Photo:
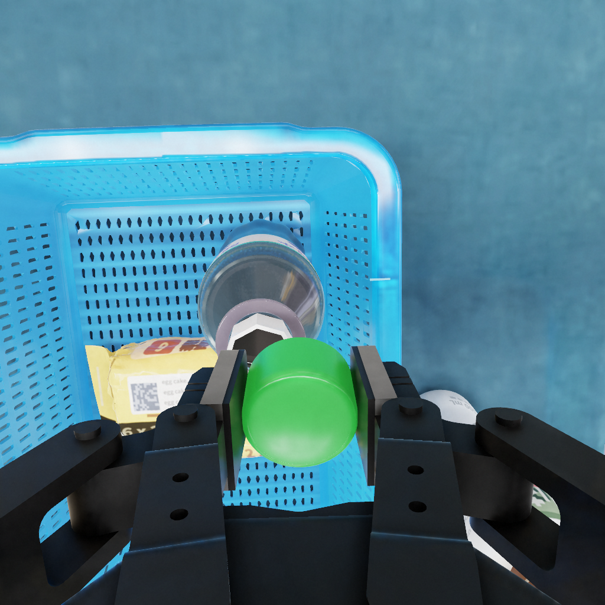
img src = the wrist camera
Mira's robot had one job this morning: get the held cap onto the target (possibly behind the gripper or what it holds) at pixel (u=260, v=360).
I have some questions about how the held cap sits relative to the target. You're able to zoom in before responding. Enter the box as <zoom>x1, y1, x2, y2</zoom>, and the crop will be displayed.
<zoom>130, 240, 400, 510</zoom>
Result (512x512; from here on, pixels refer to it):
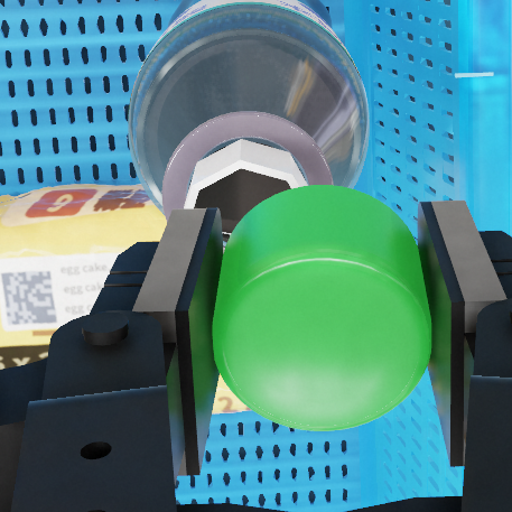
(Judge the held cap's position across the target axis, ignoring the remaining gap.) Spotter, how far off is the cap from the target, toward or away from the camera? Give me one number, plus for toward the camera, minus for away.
+1.6 mm
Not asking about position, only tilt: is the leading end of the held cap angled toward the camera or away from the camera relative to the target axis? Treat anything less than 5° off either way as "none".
Toward
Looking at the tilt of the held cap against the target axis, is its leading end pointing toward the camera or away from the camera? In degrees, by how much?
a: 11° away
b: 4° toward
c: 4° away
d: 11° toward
d
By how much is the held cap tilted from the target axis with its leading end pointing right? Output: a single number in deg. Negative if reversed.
4
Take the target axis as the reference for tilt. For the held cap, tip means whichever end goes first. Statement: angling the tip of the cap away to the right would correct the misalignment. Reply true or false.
false
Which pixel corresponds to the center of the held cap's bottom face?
(321, 273)
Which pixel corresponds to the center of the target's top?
(247, 228)
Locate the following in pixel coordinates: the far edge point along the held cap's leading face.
(327, 355)
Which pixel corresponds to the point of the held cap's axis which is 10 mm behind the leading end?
(321, 310)
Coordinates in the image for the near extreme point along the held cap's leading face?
(315, 184)
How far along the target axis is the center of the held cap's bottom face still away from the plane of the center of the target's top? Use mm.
29.6 mm
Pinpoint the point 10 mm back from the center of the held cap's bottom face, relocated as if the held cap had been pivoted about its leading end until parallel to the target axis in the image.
(325, 298)
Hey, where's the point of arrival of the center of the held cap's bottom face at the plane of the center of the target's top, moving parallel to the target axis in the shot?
(311, 214)
